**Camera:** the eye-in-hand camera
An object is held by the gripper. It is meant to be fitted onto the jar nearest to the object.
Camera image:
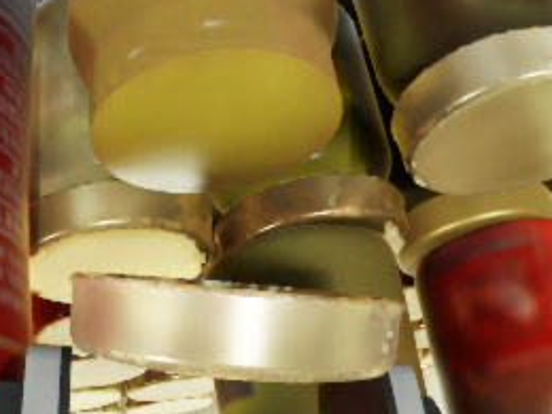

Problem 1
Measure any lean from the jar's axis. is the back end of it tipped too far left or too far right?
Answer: left
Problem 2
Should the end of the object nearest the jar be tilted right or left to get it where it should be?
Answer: left
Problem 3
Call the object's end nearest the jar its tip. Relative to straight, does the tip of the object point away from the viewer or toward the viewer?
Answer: toward
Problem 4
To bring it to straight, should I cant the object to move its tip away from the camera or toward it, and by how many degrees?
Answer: Tip away from the camera, 20°
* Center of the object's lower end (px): (237, 285)
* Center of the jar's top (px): (218, 132)
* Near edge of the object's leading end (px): (217, 287)
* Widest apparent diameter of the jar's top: 254 px
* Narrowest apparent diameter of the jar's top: 138 px
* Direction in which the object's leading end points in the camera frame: [0.09, -0.99, -0.08]
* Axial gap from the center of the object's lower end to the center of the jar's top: 28 mm
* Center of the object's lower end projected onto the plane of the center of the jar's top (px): (214, 131)
